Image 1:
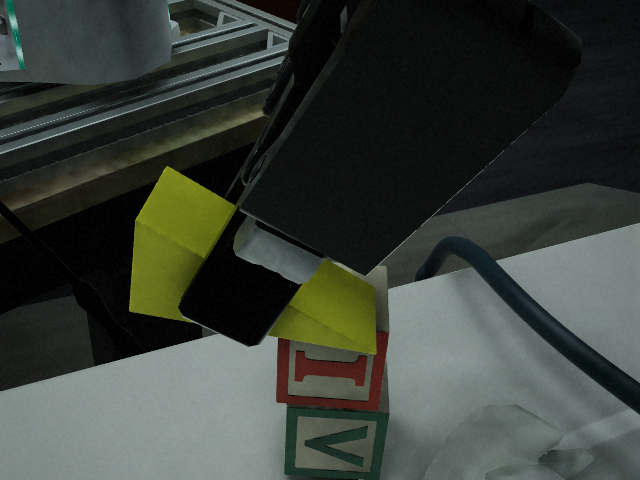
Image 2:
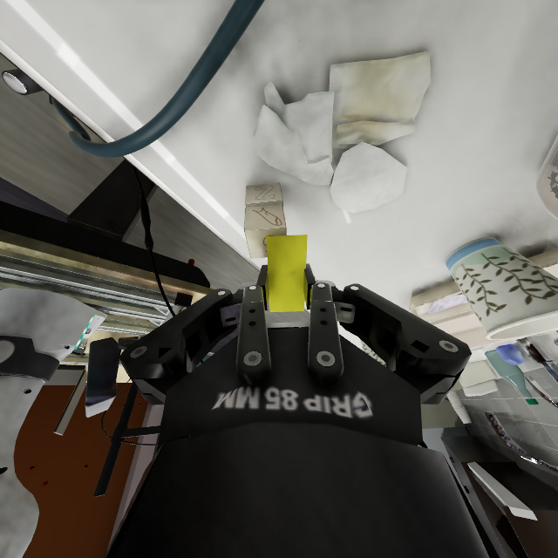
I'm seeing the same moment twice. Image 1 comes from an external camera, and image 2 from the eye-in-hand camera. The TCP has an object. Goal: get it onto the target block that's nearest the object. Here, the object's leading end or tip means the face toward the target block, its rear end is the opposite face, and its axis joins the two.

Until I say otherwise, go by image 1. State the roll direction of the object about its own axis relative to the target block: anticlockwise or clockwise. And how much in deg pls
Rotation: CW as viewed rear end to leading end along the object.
clockwise, 1°
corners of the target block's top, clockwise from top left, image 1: (287, 257), (387, 264), (390, 333), (277, 324)
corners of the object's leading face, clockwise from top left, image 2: (265, 235), (307, 234), (301, 288), (270, 289)
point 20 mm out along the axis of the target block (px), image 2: (268, 263)
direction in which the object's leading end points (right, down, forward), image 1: [-0.17, 0.85, 0.50]
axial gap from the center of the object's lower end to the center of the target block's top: 6.9 mm
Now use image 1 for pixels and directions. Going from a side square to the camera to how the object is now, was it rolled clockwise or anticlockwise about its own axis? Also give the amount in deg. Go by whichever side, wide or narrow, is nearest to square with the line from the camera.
clockwise, 2°
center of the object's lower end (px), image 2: (286, 265)
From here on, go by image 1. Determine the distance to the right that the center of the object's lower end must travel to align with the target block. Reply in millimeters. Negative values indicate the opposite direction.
20.1
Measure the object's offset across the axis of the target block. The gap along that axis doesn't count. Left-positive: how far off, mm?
20.1 mm
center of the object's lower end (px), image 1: (260, 299)
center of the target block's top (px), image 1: (335, 292)
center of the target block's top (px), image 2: (267, 244)
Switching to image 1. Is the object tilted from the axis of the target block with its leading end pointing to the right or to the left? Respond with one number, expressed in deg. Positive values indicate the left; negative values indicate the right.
6
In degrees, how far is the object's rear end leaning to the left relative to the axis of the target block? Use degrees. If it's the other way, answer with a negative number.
-6
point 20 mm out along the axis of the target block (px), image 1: (341, 233)
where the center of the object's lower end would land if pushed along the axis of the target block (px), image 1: (260, 319)
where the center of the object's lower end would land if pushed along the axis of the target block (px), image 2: (285, 259)
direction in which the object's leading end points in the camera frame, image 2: [-0.01, -0.74, 0.68]
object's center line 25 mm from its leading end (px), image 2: (287, 288)
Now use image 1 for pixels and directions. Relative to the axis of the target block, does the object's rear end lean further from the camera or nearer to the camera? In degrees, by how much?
further, 4°
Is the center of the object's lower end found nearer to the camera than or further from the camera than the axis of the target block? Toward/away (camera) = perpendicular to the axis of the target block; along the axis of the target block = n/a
nearer
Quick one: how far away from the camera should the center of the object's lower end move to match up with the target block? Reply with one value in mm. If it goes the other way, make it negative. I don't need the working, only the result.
13.2
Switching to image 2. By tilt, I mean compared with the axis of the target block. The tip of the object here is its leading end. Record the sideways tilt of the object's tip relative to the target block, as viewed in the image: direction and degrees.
Right, 4°
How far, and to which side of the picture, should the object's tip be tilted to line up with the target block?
4° to the left
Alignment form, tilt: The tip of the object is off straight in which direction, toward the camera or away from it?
The tip is off straight by 6° away from the camera.
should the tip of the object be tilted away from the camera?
no
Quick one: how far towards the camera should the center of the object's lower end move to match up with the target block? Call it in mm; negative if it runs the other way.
20.0
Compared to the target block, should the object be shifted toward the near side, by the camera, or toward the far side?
Toward the near side, 20.0 mm.
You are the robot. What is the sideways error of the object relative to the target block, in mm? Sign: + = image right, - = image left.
+13.5 mm
